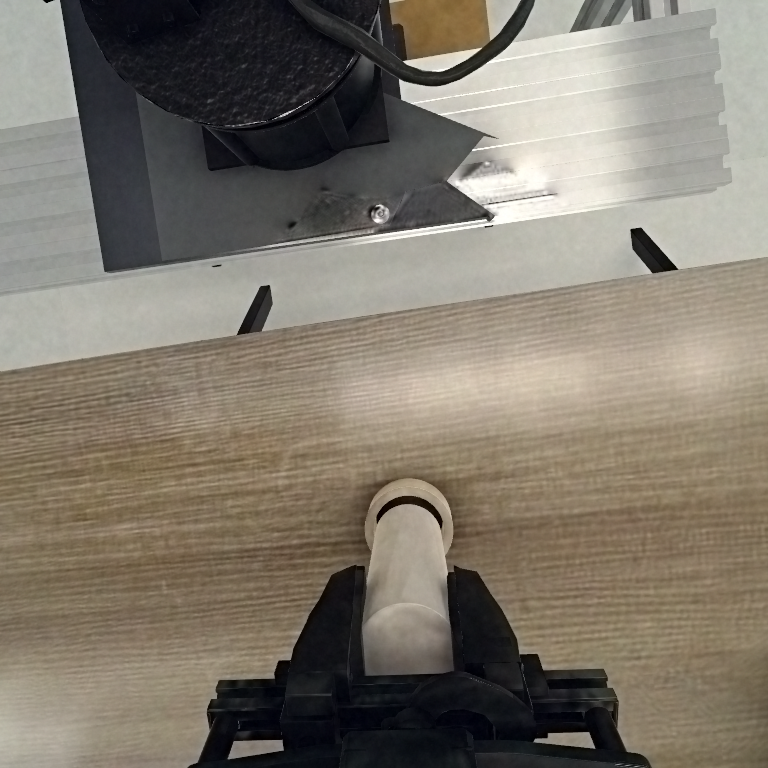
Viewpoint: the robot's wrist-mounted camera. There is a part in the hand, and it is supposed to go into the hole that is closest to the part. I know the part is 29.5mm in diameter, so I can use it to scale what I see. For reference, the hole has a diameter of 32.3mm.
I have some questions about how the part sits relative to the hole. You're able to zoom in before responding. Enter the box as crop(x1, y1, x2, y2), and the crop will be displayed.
crop(320, 440, 530, 650)
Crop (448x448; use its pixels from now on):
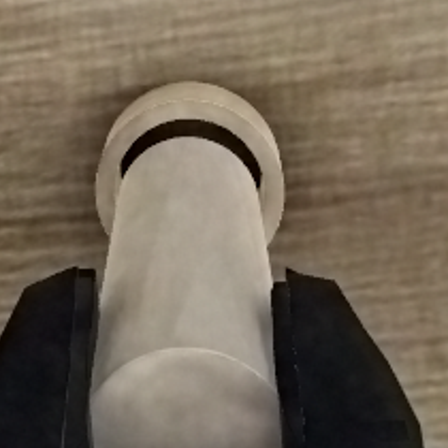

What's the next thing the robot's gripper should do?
It's lined up and straight, so slide it straight in.

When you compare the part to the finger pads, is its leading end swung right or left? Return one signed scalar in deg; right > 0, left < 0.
0
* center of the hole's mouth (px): (189, 192)
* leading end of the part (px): (188, 204)
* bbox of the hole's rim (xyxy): [116, 120, 263, 266]
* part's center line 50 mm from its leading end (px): (187, 312)
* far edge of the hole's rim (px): (185, 266)
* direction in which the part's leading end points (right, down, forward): [0.05, -0.08, 1.00]
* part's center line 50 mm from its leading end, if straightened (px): (182, 310)
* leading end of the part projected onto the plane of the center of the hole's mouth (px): (188, 192)
